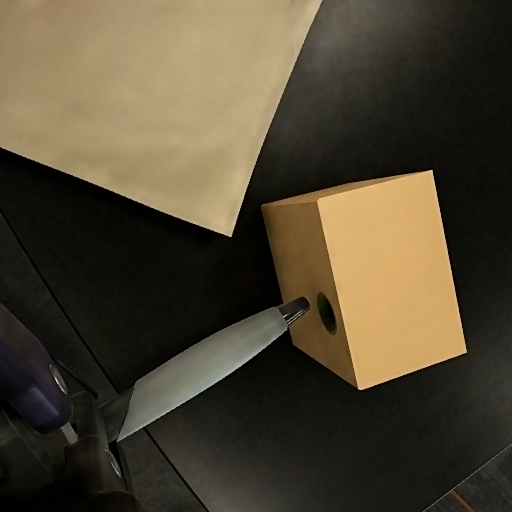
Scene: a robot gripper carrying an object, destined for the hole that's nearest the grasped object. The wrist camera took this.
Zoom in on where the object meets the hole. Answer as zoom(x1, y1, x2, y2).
zoom(200, 200, 410, 410)
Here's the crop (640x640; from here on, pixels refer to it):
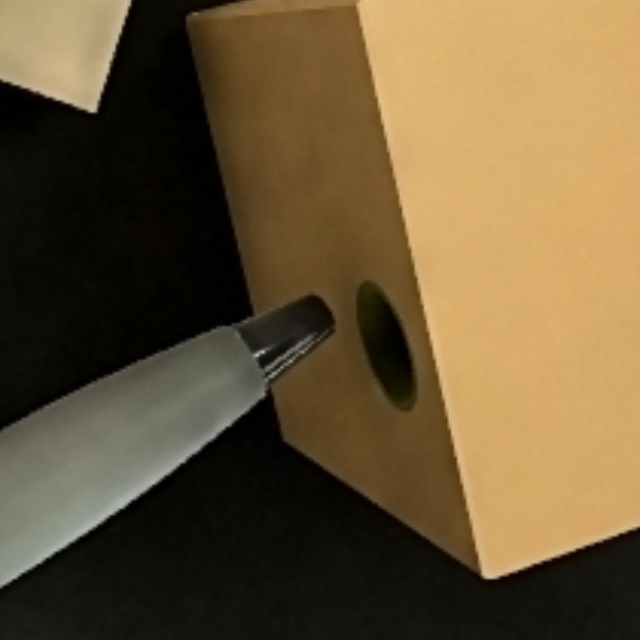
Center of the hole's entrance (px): [385, 346]
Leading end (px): [324, 311]
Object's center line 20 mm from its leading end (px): [129, 429]
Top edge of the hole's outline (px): [367, 289]
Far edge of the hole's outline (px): [367, 351]
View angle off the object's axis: 71.8 degrees
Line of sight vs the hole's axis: 70.6 degrees
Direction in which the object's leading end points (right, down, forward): [0.84, -0.47, 0.27]
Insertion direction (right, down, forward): [0.94, -0.26, 0.24]
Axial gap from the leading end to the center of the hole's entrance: 2.8 mm
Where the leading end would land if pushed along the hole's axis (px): [353, 303]

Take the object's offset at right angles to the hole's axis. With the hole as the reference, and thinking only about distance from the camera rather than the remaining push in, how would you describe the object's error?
Further from the camera than the target

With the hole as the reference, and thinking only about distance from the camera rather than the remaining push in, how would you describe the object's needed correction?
Closer to the camera

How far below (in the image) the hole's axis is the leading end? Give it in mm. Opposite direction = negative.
-4.3

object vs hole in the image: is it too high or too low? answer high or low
high
